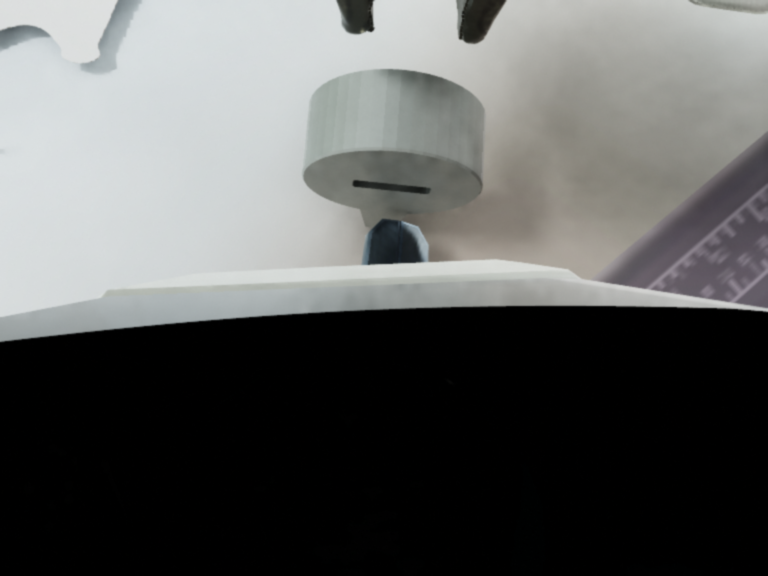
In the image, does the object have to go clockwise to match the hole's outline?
No.
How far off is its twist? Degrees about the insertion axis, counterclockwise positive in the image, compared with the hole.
-15
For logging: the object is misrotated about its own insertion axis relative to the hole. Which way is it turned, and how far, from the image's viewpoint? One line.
clockwise 15 degrees
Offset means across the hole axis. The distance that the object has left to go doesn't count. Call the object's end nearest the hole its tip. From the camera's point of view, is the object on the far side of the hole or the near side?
The far side
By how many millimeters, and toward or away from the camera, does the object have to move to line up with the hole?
21.9 mm toward the camera.
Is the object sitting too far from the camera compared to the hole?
Yes
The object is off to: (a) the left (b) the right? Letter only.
b
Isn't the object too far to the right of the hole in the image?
Yes
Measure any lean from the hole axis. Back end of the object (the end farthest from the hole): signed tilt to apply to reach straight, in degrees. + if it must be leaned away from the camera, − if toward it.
8°
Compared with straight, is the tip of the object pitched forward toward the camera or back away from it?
The tip is pitched back away from the camera.
